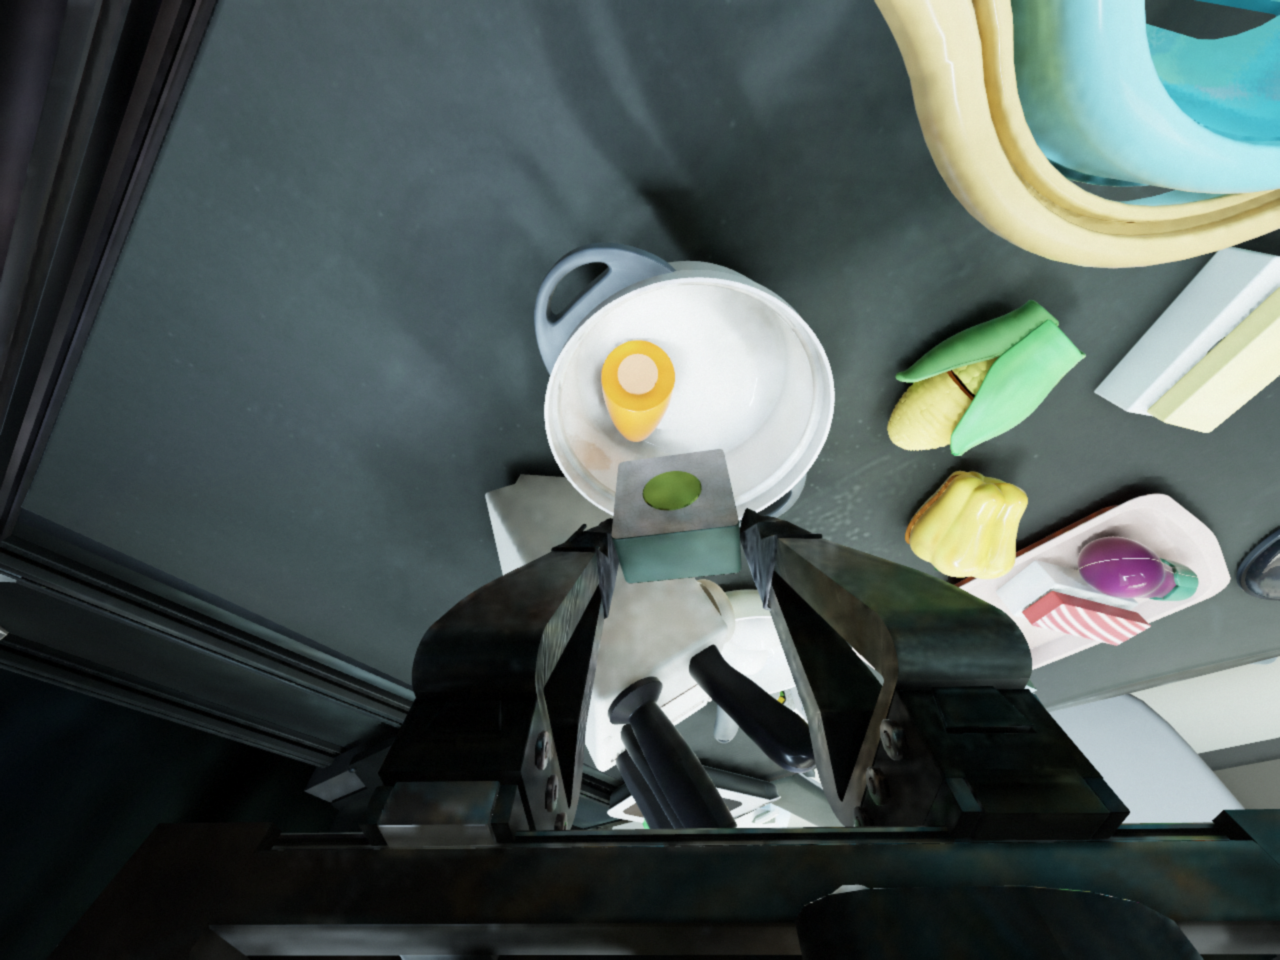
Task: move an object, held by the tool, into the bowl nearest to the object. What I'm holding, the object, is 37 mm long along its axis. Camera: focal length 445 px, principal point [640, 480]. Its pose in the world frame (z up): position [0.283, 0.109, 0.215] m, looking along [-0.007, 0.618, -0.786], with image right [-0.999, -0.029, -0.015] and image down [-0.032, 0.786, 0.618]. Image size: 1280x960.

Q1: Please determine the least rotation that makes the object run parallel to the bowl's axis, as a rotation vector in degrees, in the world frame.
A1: [1, 0, 0]

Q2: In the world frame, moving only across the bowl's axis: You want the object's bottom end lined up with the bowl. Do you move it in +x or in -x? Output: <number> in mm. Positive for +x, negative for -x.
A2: -6.6

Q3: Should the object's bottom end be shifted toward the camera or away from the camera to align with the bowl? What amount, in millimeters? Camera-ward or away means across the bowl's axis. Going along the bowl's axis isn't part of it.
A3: toward, 1.6 mm

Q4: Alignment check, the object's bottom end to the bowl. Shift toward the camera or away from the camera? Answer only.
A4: toward

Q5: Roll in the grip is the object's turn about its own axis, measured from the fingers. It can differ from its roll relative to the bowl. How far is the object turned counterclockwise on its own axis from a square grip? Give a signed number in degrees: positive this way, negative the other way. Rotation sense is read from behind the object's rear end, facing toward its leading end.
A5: 8.1

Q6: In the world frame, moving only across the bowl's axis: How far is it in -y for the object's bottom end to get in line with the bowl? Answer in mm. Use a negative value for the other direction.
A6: 2.8

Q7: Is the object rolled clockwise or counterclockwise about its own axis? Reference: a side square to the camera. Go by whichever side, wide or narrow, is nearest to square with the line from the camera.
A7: counterclockwise

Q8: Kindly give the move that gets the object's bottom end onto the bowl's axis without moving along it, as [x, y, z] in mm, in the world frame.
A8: [-6.6, -2.8, 0.0]

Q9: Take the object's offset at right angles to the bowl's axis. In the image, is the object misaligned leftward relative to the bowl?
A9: Yes

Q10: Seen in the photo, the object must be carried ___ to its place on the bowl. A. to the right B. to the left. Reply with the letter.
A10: A

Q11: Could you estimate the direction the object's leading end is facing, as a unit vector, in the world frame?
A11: [-0.01, -0.02, -1.00]

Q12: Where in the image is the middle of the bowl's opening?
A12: [687, 428]

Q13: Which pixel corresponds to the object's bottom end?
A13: [673, 478]

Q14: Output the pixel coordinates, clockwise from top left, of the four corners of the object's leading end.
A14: [618, 462], [723, 447], [726, 493], [629, 505]

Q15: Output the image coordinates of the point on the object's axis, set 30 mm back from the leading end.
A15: [677, 539]

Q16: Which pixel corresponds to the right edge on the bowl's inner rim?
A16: [830, 412]

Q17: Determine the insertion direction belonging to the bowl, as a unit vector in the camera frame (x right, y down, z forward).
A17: [0.01, -0.62, 0.79]

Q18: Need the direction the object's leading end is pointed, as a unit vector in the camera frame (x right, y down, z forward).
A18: [0.02, -0.63, 0.78]

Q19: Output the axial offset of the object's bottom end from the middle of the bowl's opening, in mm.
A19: 29.5 mm

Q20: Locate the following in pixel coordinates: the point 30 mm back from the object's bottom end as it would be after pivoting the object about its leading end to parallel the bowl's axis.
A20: [678, 538]

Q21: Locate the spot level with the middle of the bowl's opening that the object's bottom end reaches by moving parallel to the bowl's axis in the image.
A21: [670, 434]
